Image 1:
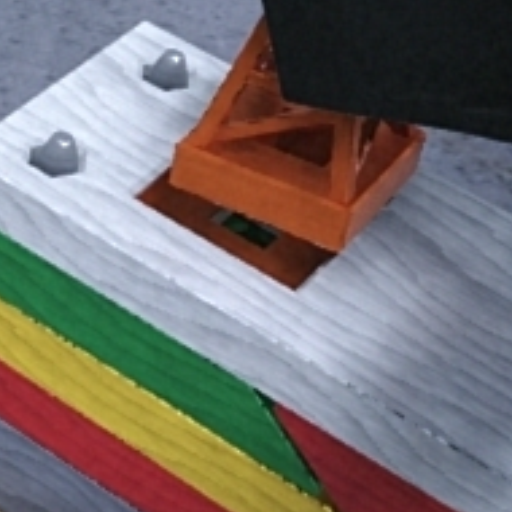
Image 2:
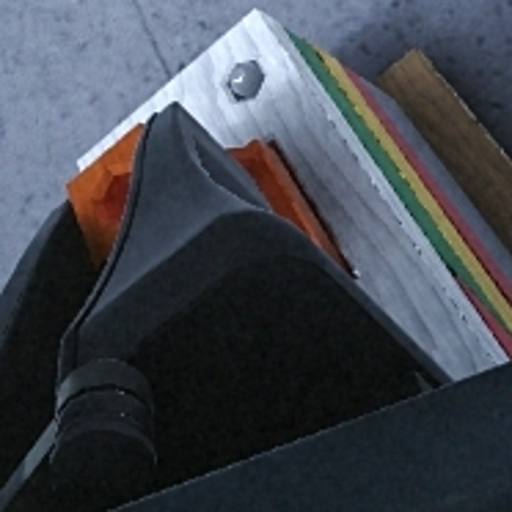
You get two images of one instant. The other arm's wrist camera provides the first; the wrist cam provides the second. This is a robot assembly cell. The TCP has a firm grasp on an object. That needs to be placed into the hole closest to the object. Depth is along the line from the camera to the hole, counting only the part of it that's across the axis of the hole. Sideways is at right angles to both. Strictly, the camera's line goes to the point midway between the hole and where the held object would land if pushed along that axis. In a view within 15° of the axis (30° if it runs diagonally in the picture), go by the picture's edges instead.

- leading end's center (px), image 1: [292, 180]
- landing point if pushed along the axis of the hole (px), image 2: [263, 262]
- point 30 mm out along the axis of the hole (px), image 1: [316, 38]
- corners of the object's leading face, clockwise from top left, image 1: [166, 186], [252, 113], [415, 174], [338, 257]
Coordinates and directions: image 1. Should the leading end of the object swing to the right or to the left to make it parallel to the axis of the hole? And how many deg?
6° left
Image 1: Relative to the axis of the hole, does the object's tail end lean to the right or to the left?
left
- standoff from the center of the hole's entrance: 4.6 mm
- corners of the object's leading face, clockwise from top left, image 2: [163, 242], [275, 149], [354, 279], [224, 381]
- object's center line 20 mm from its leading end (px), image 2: [192, 229]
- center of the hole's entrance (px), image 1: [261, 195]
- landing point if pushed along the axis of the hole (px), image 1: [284, 202]
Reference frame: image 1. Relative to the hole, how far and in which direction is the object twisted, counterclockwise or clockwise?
It's twisted 2° counterclockwise.
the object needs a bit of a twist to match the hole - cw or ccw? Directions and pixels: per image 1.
cw
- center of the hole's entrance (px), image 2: [249, 248]
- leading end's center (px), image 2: [251, 259]
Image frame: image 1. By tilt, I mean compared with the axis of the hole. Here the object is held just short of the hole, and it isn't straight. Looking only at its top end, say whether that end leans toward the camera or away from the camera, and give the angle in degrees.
Away from the camera, 5°
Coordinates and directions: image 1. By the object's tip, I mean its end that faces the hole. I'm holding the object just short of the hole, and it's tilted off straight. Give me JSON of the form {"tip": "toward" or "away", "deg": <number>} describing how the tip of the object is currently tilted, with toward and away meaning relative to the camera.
{"tip": "toward", "deg": 5}
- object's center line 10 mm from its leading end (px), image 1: [306, 126]
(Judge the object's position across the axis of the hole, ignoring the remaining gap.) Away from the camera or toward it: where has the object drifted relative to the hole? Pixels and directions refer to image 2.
Toward it
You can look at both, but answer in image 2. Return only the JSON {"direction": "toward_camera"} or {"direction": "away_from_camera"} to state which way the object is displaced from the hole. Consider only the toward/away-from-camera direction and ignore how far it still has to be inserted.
{"direction": "toward_camera"}
